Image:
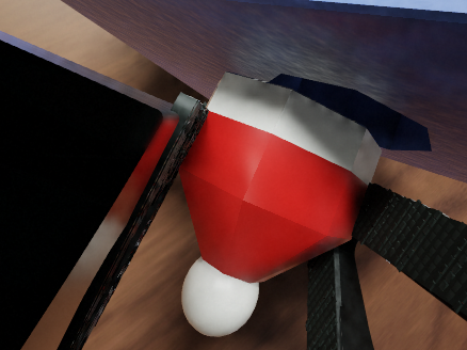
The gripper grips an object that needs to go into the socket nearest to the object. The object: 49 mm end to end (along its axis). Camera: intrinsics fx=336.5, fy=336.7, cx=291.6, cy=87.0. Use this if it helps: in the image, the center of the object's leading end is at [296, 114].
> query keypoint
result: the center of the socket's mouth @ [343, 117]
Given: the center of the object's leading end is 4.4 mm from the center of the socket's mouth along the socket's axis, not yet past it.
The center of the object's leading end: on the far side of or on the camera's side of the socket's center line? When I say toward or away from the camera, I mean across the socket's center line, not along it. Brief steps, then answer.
Leading end at [296, 114], socket at [343, 117]
Gap along the axis ≈ 4.4 mm
Pushed straight in, it lands at [303, 98]
Its miss has a component of 2.6 px towards the camera
Scale that way ≈ 1.03 px/mm
Offset = 2.6 / 1.03 = 2.5 mm
Answer: Camera's side

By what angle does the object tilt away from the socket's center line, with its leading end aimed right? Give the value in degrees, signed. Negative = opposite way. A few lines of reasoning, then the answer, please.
Leading end at [296, 114]
30 mm back along its center line: [243, 237]
If it were straight, that would be at [245, 239]
The difference has a component of 2.0 px left
At about 4.55 px/mm, that's 2.0 / 4.55 = 0.4 mm
Its rear end leans asin(0.4 / 30) = 1° that way, so its leading end points right
Answer: 1
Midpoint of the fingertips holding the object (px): [262, 167]
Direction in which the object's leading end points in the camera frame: [0.39, -0.88, 0.26]
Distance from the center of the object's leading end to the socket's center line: 11.2 mm
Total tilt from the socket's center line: 1 deg
